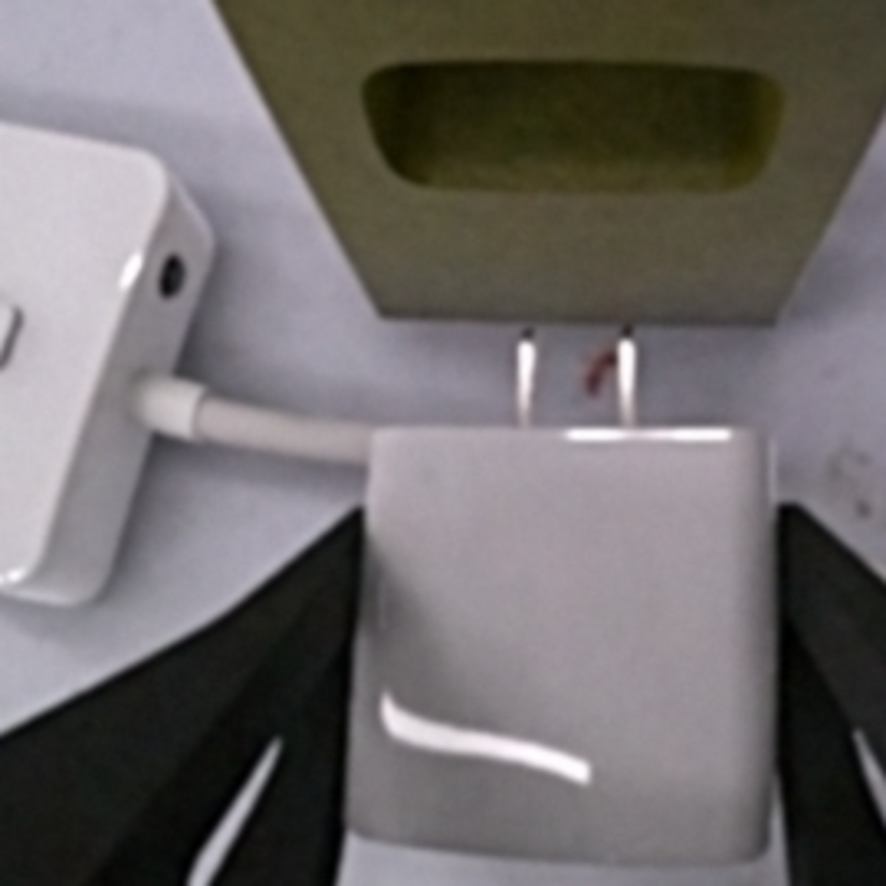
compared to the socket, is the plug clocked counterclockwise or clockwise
counterclockwise
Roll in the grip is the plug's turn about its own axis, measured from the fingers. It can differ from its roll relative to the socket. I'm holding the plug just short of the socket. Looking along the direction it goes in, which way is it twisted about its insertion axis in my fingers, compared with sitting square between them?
Counterclockwise
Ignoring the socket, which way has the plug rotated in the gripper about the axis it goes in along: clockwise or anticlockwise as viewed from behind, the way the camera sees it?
anticlockwise
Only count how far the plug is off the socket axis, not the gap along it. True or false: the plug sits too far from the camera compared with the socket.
True
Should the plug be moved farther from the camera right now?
No
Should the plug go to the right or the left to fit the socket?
It should go to the left.
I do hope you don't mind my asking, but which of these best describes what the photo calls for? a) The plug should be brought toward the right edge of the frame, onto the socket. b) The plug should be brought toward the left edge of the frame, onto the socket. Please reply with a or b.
b
